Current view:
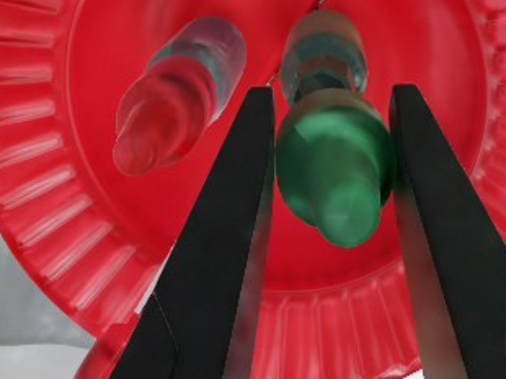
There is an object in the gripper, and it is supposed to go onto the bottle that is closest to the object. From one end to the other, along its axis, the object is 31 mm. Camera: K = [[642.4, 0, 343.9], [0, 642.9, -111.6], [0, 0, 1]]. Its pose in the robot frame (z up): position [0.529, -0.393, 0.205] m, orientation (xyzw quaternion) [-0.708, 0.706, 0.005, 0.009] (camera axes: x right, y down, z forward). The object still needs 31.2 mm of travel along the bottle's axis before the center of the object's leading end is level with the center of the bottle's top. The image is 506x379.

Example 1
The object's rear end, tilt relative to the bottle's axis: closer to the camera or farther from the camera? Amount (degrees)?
5 degrees closer
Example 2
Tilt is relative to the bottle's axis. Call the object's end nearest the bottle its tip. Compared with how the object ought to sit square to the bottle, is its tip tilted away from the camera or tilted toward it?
Away from the camera
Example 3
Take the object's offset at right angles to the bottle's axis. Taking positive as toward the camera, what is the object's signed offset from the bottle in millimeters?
+2.8 mm
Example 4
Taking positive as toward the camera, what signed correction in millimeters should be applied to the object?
-2.8 mm
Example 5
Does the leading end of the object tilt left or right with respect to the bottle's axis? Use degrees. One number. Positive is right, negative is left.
-3
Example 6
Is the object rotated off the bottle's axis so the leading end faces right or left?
Left
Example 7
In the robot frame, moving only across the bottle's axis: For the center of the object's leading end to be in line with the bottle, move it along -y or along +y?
+y
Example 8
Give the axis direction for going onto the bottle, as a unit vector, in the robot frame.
[0.00, 0.00, -1.00]
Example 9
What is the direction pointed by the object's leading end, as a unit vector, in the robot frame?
[-0.08, 0.07, -0.99]
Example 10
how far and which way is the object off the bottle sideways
3.3 mm right
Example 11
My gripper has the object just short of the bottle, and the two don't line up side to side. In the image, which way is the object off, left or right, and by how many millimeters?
Right, 3.3 mm
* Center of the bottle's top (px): (320,100)
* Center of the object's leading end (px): (331,143)
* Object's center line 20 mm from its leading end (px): (335,183)
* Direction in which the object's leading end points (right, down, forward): [-0.05, 0.09, 0.99]
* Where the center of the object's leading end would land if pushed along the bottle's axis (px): (337,90)
